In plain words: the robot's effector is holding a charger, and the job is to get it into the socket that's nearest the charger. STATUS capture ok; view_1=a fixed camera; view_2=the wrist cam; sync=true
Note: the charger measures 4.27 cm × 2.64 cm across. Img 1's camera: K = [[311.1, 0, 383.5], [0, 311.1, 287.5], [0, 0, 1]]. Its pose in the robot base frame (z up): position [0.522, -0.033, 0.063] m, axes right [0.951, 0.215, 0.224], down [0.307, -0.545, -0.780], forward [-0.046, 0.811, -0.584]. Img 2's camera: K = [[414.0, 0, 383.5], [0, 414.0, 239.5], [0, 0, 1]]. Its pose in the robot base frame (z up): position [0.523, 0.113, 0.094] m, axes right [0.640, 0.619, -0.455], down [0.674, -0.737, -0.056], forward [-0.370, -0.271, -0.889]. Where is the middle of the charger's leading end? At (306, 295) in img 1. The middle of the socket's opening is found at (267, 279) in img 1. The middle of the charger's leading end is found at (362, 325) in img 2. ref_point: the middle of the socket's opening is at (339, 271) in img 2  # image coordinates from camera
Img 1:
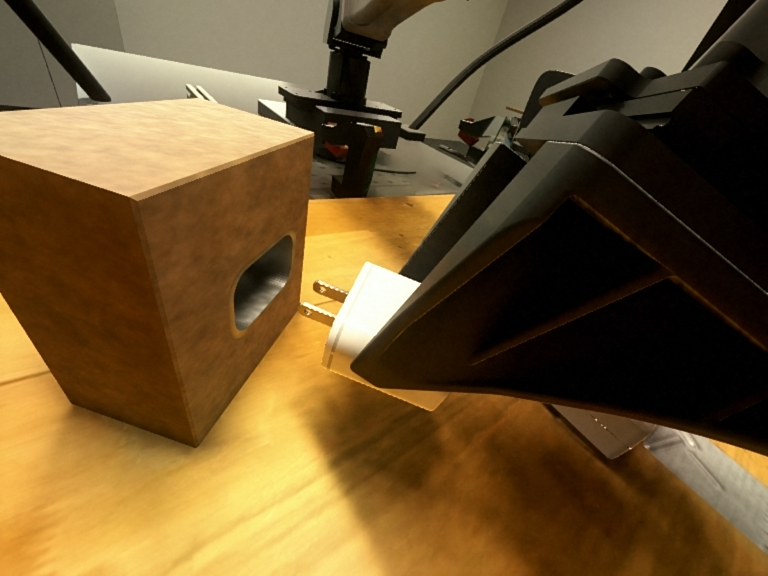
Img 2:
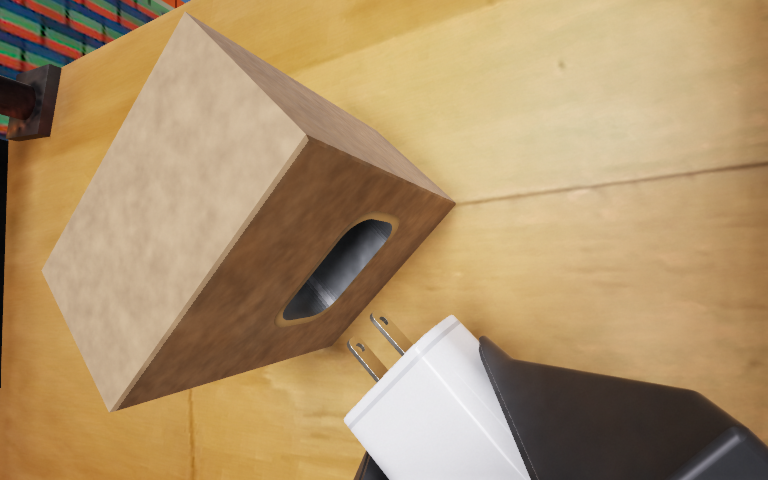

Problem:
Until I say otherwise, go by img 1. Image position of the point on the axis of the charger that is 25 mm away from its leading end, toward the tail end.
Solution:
(367, 319)
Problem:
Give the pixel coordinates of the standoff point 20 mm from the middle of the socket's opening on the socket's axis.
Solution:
(314, 295)
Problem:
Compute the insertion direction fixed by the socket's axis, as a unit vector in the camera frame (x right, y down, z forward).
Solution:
[-0.95, -0.31, 0.05]
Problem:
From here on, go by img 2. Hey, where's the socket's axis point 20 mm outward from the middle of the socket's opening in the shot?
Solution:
(378, 318)
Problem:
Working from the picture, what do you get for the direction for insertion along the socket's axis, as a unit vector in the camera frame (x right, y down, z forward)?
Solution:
[-0.64, -0.67, 0.37]
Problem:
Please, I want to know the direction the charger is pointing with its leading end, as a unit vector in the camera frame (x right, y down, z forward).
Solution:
[-0.66, -0.69, 0.30]
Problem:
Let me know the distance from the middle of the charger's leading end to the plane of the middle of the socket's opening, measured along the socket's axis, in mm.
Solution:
18.5 mm
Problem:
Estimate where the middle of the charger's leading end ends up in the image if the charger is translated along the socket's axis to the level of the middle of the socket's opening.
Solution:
(326, 282)
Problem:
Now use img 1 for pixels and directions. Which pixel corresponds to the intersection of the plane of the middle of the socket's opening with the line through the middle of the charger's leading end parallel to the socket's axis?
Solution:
(261, 280)
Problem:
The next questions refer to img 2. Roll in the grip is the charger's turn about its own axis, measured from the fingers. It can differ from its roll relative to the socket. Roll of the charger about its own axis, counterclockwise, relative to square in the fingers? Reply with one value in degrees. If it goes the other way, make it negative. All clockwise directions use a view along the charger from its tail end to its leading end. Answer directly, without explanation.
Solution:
+16
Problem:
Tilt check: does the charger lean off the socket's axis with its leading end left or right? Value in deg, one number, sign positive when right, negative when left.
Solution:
-1
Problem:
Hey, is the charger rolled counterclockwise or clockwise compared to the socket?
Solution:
counterclockwise
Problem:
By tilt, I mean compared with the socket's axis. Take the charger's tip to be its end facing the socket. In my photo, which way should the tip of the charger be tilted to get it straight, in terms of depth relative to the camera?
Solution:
Away from the camera
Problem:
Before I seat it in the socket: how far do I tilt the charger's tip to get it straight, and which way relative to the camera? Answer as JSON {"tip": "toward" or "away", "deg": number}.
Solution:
{"tip": "away", "deg": 4}
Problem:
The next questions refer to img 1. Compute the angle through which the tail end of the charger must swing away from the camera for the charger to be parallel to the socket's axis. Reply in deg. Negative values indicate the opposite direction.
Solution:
-2
